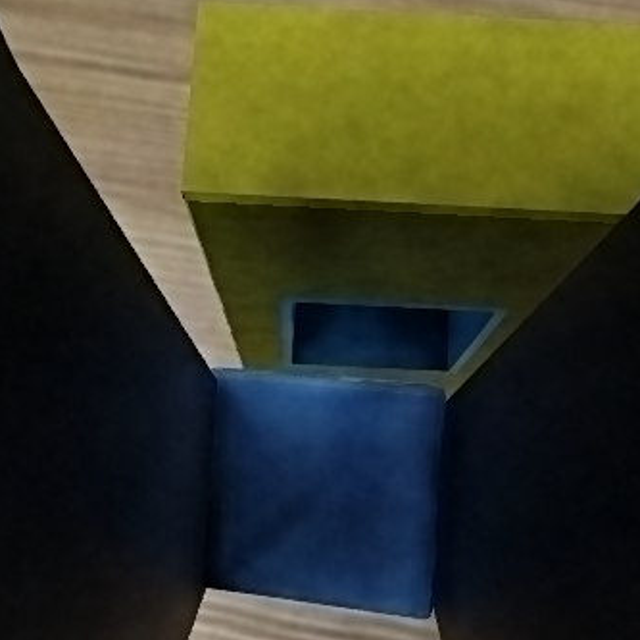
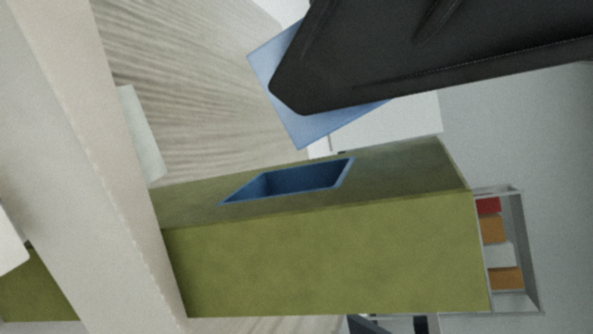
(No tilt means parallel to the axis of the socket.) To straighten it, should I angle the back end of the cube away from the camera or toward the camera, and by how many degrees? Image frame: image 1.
Toward the camera, 16 degrees
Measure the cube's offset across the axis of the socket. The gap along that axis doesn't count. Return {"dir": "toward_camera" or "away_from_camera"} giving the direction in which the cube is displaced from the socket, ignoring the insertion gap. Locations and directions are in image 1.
{"dir": "toward_camera"}
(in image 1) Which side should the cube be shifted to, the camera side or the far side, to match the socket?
The far side, 19.4 mm.
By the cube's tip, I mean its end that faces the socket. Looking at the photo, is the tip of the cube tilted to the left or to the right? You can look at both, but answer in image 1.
To the right.
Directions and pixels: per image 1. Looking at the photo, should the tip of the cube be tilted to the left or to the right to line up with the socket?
To the left.
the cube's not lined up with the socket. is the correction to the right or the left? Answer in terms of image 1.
to the right
